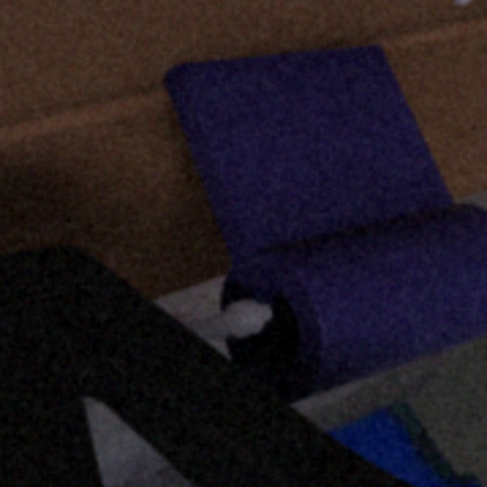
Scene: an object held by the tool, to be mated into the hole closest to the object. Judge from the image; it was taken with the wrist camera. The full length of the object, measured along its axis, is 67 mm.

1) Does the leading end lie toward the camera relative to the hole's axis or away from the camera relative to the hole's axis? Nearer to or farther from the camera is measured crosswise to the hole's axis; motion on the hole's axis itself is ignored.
Toward

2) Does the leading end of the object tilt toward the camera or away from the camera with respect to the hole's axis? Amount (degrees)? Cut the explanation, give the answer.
Away, 5°
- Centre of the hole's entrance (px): [268, 327]
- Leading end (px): [265, 312]
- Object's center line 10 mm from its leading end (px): [206, 329]
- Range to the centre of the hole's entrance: 16.3 cm
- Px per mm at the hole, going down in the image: 7.9
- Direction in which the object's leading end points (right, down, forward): [0.66, -0.14, 0.74]
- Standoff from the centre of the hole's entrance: 2.0 mm
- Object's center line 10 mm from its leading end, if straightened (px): [202, 329]
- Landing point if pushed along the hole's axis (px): [277, 308]
